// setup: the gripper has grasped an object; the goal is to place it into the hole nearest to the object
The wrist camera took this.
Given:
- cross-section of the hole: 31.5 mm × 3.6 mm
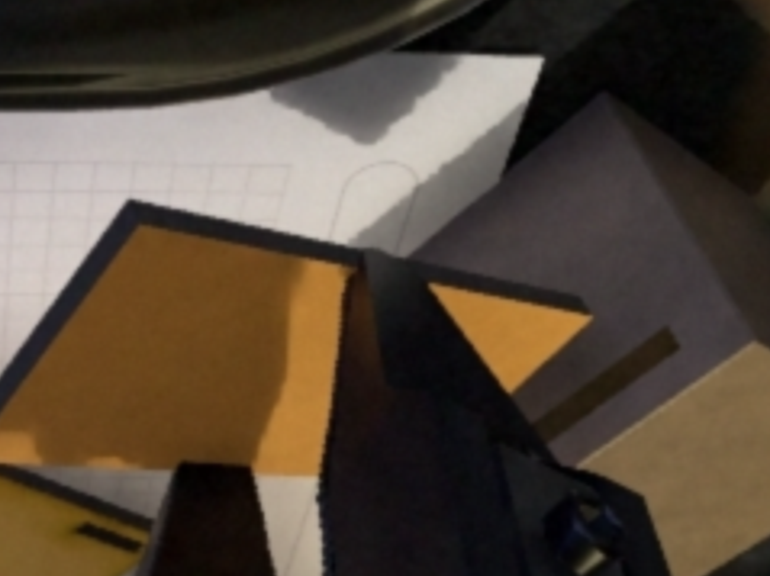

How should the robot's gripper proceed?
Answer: Swing the object's rear end 13 degrees toward the top of the picture and 6 degrees to the far side, pivoting on its leading end. Twist it 2 degrees clockwise, as seen from its rear end. Move the object 1.7 mm toward the top of the picture. Then guide it straight in.
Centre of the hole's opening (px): (568, 413)
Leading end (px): (497, 392)
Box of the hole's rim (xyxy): [466, 324, 680, 495]
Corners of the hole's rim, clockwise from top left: (466, 471), (667, 324), (680, 348), (475, 495)
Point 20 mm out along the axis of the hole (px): (458, 356)
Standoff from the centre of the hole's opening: 12.1 mm
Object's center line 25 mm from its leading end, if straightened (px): (345, 315)
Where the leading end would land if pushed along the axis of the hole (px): (562, 426)
